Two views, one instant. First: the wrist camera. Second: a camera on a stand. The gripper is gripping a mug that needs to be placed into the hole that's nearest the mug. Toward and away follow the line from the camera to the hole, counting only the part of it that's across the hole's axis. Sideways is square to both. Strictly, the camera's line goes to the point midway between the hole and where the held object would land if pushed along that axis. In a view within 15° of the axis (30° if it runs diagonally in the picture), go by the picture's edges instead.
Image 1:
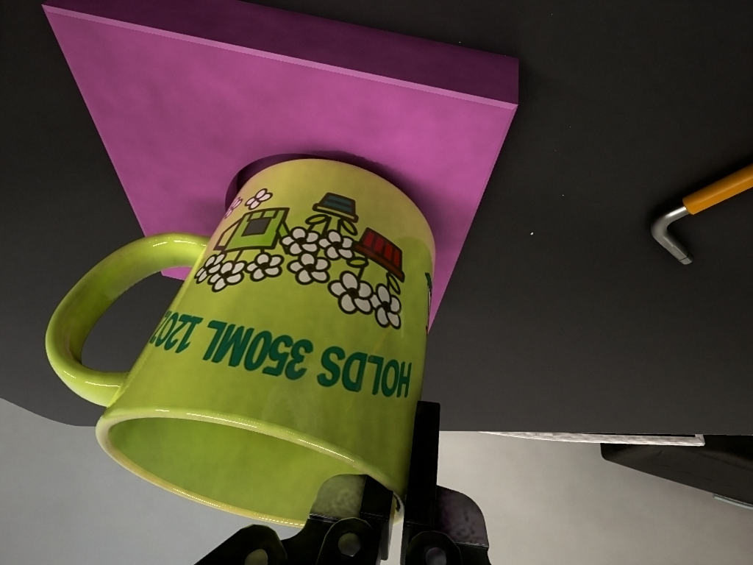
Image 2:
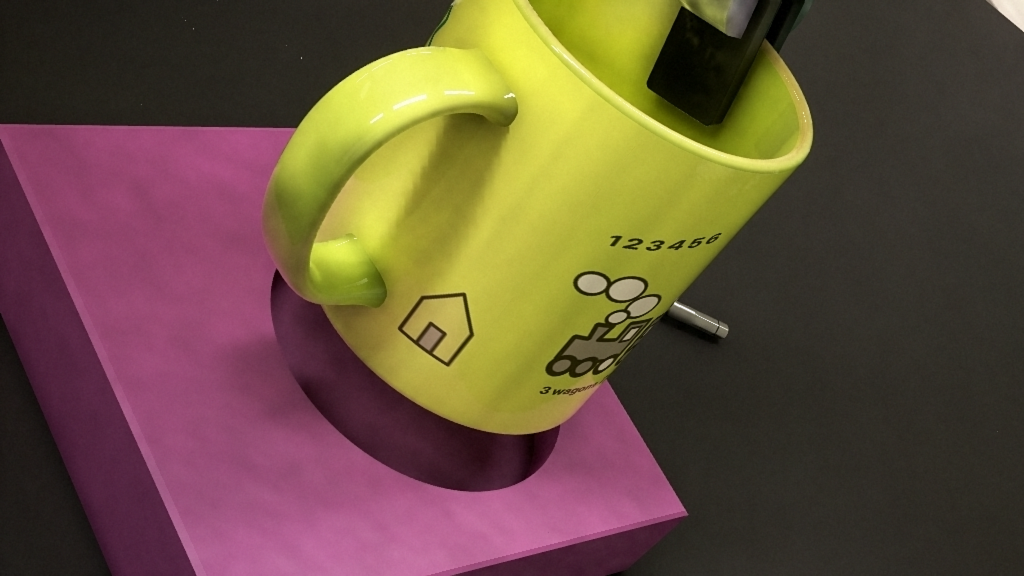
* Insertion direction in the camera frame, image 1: [0.20, -0.77, 0.60]
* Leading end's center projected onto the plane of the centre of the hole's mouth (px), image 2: (433, 327)
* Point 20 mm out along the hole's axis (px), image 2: (461, 302)

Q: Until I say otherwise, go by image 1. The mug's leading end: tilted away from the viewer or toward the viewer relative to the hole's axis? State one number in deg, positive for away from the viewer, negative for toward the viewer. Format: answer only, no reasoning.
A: 3

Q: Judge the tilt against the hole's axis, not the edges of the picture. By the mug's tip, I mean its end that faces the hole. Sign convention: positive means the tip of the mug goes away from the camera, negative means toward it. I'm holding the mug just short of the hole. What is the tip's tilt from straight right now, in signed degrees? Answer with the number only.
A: 3

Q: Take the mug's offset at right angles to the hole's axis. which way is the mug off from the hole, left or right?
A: right
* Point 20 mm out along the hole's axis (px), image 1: (307, 271)

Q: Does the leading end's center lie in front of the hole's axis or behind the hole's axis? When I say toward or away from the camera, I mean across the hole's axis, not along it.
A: In front
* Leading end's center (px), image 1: (333, 244)
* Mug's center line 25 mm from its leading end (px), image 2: (499, 243)
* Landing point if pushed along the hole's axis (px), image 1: (338, 230)
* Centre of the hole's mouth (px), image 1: (320, 236)
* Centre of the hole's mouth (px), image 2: (421, 349)

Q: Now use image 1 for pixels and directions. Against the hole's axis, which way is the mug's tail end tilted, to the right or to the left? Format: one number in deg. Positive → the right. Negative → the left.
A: 1
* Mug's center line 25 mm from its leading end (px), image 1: (318, 290)
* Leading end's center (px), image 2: (449, 308)

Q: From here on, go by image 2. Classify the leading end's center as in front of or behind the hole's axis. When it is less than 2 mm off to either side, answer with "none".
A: Behind
